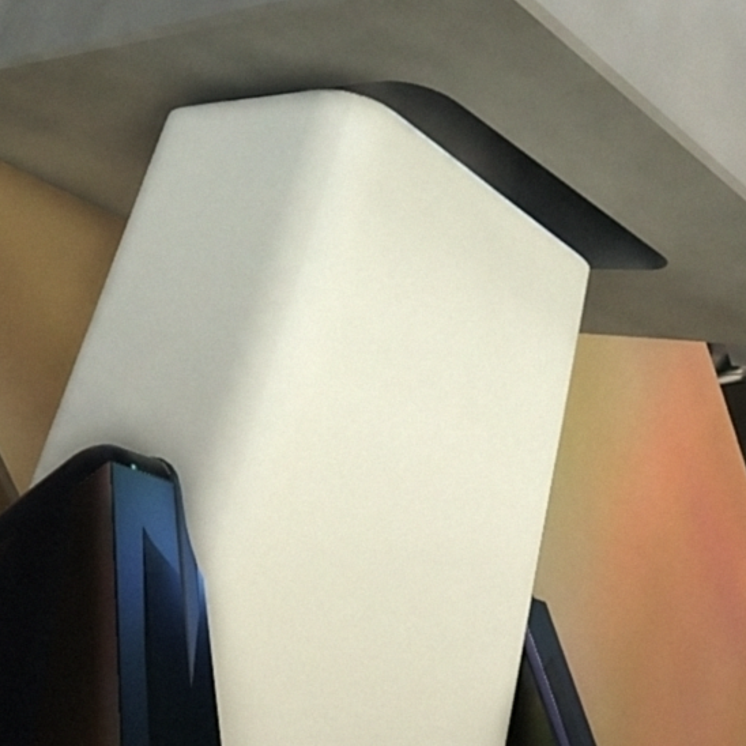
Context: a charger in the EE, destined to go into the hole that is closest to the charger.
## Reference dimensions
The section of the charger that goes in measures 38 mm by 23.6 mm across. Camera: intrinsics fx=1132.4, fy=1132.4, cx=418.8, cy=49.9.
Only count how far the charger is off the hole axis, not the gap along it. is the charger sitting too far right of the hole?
no
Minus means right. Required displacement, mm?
-5 mm
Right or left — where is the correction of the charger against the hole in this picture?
Right
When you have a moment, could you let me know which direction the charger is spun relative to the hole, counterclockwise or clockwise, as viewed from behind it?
Clockwise
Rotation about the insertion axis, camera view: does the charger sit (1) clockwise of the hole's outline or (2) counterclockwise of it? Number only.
1
